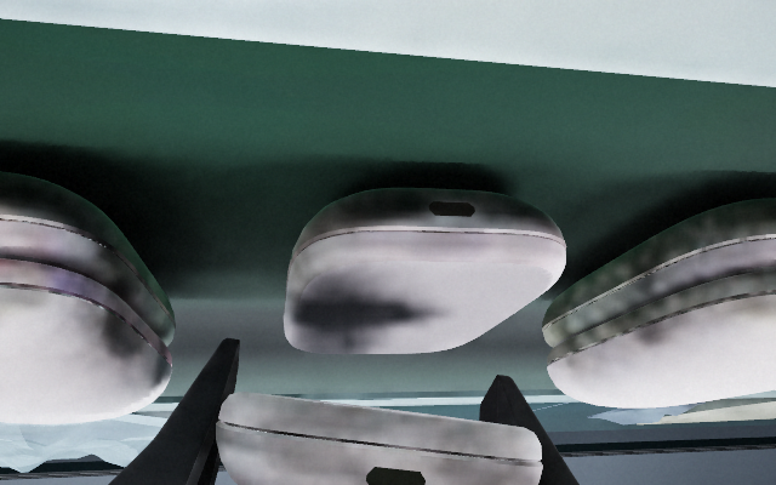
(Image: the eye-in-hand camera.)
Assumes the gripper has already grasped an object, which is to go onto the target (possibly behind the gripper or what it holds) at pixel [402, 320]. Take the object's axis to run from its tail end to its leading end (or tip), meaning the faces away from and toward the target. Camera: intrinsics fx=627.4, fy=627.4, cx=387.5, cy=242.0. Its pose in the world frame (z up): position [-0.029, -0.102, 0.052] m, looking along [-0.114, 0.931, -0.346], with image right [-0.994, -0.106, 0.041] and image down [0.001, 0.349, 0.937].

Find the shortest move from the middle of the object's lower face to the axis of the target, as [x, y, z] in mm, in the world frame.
[-10.8, 8.2, 0.0]

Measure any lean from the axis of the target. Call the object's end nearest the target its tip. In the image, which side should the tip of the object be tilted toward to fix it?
Left

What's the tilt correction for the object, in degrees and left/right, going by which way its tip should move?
9° left

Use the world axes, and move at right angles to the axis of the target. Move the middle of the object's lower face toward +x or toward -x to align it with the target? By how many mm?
10.8 mm -x

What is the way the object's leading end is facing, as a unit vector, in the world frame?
[-0.15, -0.11, -0.98]

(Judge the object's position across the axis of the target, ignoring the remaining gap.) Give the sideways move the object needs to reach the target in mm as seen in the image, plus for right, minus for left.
+9.8 mm

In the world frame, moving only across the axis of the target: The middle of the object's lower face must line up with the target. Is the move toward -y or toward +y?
+y

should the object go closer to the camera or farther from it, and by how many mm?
farther from the camera, 9.3 mm

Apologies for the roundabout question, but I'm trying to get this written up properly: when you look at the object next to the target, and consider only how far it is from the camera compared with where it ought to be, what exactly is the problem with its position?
It's too close to the camera

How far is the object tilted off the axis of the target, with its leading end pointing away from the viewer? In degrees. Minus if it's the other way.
-6

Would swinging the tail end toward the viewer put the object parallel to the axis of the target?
Yes

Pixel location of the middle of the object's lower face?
(363, 406)

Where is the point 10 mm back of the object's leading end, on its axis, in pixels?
(357, 454)

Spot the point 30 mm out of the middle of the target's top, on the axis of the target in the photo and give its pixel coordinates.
(408, 448)

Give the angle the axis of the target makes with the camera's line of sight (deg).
77

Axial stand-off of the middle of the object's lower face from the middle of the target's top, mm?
21.2 mm

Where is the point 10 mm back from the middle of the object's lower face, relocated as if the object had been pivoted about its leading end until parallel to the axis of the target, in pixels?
(364, 454)

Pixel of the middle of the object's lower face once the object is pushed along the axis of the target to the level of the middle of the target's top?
(360, 312)
